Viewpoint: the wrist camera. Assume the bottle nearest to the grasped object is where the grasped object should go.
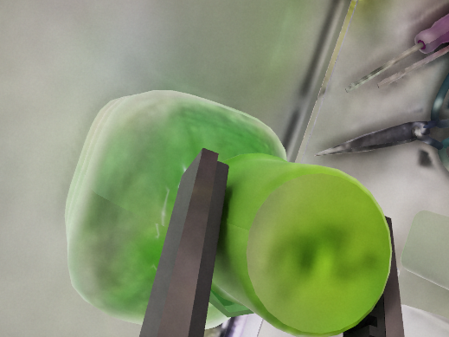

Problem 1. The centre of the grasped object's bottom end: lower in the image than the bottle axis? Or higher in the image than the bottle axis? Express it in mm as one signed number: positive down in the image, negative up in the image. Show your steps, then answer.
Leading end at (256, 227), bottle at (246, 266)
Gap along the axis ≈ 21.9 mm
Pushed straight on, it lands at (228, 210)
Its miss has a component of 57.1 px up in the image
Scale that way ≈ 3.42 px/mm
Offset = 57.1 / 3.42 = 16.7 mm
=> -16.7
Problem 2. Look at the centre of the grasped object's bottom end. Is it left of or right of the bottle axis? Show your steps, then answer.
Leading end at (256, 227), bottle at (246, 266)
Gap along the axis ≈ 21.9 mm
Pushed straight on, it lands at (228, 210)
Its miss has a component of 17.3 px left
Scale that way ≈ 3.28 px/mm
Offset = 17.3 / 3.28 = 5.3 mm
=> left
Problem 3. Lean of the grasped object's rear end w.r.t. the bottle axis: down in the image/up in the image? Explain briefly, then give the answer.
Leading end at (256, 227)
30 mm back along its center line: (309, 238)
If it were straight, that would be at (310, 260)
The difference has a component of 21.9 px up in the image
At about 5.02 px/mm, that's 21.9 / 5.02 = 4.4 mm
Its rear end leans asin(4.4 / 30) = 8° that way, so its leading end points down in the image
=> up
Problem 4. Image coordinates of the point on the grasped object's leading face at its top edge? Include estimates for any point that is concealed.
(252, 152)
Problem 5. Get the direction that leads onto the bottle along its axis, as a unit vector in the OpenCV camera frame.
[-0.34, -0.05, 0.94]
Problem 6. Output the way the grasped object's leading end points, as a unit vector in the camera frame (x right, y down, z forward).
[-0.33, 0.09, 0.94]
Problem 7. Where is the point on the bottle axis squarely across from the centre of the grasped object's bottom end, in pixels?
(275, 291)
